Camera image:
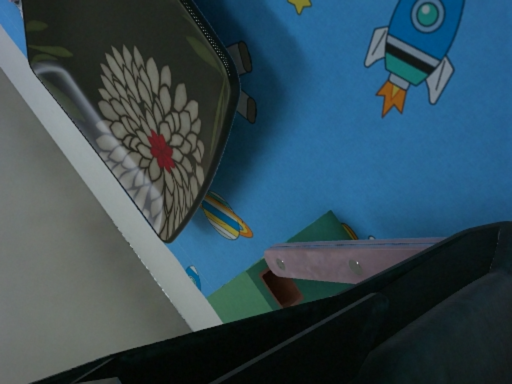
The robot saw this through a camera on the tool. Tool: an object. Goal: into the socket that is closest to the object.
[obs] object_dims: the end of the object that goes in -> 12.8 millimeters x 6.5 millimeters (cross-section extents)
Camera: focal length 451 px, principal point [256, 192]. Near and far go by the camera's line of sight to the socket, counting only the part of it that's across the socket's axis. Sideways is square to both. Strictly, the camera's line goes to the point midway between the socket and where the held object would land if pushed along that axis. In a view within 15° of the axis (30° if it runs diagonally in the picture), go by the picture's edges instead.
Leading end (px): [272, 259]
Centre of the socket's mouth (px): [281, 286]
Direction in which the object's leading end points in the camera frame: [-0.45, 0.12, 0.89]
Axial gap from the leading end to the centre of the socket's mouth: 8.9 mm
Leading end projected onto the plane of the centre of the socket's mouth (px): [263, 265]
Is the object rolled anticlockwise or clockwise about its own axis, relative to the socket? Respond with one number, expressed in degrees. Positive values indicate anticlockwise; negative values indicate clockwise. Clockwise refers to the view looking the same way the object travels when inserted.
0
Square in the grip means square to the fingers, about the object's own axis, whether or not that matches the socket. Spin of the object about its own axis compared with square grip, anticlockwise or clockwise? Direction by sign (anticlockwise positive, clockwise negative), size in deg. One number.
-2
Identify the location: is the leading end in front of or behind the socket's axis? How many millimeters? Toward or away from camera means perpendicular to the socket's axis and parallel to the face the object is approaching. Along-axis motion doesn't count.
In front, 2.7 mm
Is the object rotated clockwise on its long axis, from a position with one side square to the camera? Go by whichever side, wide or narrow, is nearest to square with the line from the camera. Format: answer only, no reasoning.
No
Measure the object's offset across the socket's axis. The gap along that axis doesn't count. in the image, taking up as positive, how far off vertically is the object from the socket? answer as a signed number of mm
+11.6 mm
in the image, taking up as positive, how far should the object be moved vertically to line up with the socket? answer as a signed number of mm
-11.6 mm
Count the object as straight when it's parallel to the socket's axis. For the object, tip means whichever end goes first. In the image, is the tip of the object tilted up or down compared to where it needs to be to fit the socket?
up
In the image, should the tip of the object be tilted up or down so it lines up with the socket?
down
